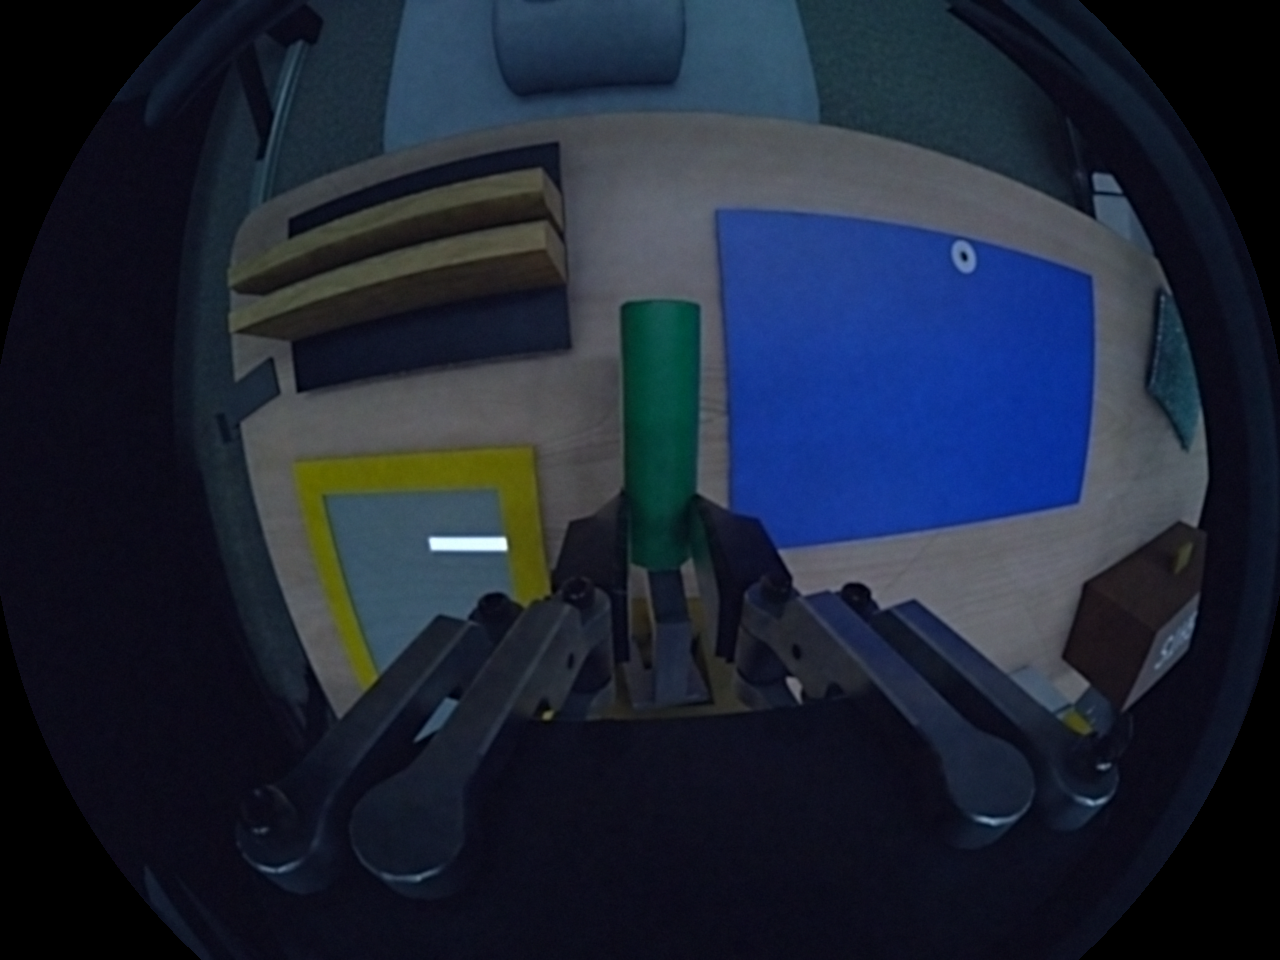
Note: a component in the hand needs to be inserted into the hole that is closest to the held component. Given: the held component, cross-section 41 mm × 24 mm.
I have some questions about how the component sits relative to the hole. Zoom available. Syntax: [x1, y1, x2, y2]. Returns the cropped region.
[450, 210, 1040, 800]
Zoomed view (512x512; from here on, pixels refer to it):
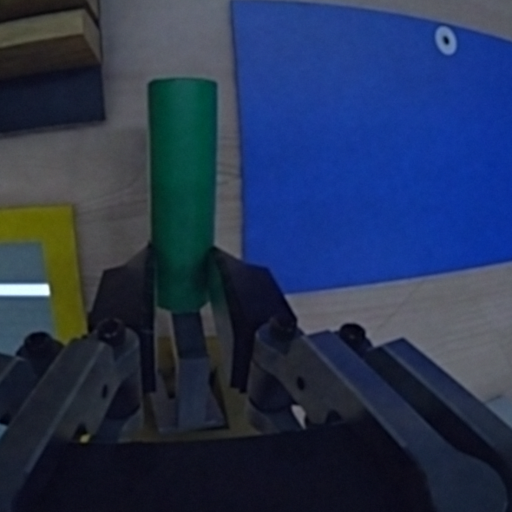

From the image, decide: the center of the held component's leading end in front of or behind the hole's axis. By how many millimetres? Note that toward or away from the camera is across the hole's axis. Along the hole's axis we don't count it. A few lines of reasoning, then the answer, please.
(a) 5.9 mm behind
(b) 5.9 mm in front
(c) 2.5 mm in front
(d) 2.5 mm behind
Leading end at (179, 394), hole at (192, 395)
Gap along the axis ≈ 2.2 mm
Pushed straight in, it lands at (179, 398)
Its miss has a component of 3.9 px toward the viewer
Scale that way ≈ 1.55 px/mm
Offset = 3.9 / 1.55 = 2.5 mm
=> c

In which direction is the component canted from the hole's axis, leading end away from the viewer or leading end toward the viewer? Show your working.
Leading end at (179, 394)
50 mm back along its center line: (181, 281)
If it were straight, that would be at (182, 279)
The difference has a component of 2.0 px toward the viewer
At about 1.15 px/mm, that's 2.0 / 1.15 = 1.7 mm
Its tail end leans asin(1.7 / 50) = 2° that way, so its leading end points away from the viewer
=> away

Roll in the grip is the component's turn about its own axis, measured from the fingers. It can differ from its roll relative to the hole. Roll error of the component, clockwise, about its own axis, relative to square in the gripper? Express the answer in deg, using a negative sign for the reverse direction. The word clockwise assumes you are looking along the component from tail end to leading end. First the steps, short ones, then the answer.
Across its leading end, its midline runs from (149, 398) to (208, 390)
Square in the fingers, that would run from (148, 395) to (209, 393)
So it's rolled about 10° anticlockwise
=> -10

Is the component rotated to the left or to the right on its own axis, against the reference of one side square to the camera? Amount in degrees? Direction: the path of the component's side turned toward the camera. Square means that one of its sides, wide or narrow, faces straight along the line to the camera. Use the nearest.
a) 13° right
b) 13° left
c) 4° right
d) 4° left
a

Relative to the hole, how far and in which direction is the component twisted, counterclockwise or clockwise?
It's twisted 10° counterclockwise.

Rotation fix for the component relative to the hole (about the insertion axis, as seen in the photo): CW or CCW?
CW

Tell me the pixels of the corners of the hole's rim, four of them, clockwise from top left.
(161, 366), (216, 365), (230, 429), (161, 431)

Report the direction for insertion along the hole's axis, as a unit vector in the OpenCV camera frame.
[0.00, 0.96, 0.27]

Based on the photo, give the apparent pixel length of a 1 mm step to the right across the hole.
2.5

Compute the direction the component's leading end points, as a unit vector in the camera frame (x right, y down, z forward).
[0.00, 0.95, 0.31]

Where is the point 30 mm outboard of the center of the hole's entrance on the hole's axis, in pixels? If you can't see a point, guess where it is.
(195, 332)
